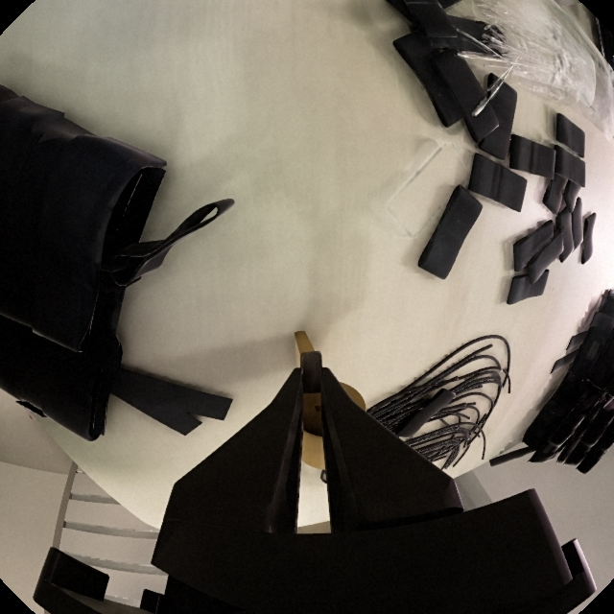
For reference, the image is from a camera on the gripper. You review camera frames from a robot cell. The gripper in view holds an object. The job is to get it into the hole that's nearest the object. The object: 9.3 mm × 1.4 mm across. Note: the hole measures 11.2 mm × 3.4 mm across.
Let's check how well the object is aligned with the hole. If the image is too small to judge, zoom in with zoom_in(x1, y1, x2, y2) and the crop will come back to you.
zoom_in(270, 330, 370, 430)
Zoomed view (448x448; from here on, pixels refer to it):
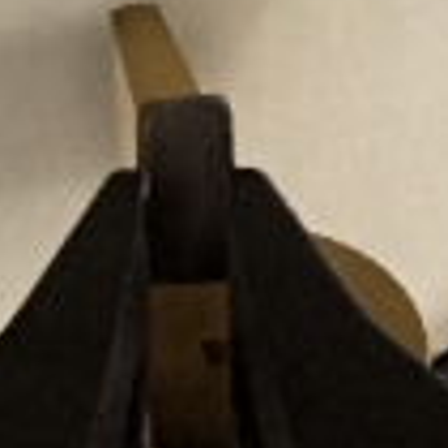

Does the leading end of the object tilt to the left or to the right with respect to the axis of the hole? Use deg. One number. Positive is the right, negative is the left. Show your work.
Leading end at (188, 279)
20 mm back along its center line: (180, 101)
If it were straight, that would be at (183, 118)
The difference has a component of 3.6 px to the left
At about 11.58 px/mm, that's 3.6 / 11.58 = 0.3 mm
Its tail end leans asin(0.3 / 20) = 1° that way, so its leading end points to the right
Answer: 1

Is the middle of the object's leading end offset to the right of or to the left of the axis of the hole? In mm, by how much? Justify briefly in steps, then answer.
Leading end at (188, 279), hole at (260, 342)
Gap along the axis ≈ 7.5 mm
Pushed straight in, it lands at (189, 330)
Its miss has a component of 70.9 px to the left
Scale that way ≈ 10.13 px/mm
Offset = 70.9 / 10.13 = 7.0 mm
Answer: Left, 7.0 mm

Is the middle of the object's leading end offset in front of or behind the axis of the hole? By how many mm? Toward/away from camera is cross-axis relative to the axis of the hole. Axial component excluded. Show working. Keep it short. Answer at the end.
Leading end at (188, 279), hole at (260, 342)
Gap along the axis ≈ 7.5 mm
Pushed straight in, it lands at (189, 330)
Its miss has a component of 13.2 px away from the viewer
Scale that way ≈ 7.62 px/mm
Offset = 13.2 / 7.62 = 1.7 mm
Answer: Behind, 1.7 mm

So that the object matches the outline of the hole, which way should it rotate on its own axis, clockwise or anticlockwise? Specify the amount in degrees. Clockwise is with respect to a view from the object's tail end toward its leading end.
Anticlockwise, 12 deg

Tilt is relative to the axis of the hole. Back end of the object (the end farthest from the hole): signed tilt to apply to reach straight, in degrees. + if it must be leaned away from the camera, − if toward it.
-7°

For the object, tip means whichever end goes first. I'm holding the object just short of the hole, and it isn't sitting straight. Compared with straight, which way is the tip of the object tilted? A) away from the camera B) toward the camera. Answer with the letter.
B

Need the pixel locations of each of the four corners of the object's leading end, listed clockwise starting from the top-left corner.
(139, 276), (236, 272), (237, 281), (139, 286)

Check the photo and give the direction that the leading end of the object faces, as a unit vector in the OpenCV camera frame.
[0.04, 0.92, 0.38]

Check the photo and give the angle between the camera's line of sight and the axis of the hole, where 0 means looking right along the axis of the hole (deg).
40 deg

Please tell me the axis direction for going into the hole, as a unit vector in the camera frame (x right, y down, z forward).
[0.03, 0.87, 0.49]

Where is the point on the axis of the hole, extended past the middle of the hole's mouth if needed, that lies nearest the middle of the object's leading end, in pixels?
(262, 292)

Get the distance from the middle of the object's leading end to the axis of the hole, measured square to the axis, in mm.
7.2 mm
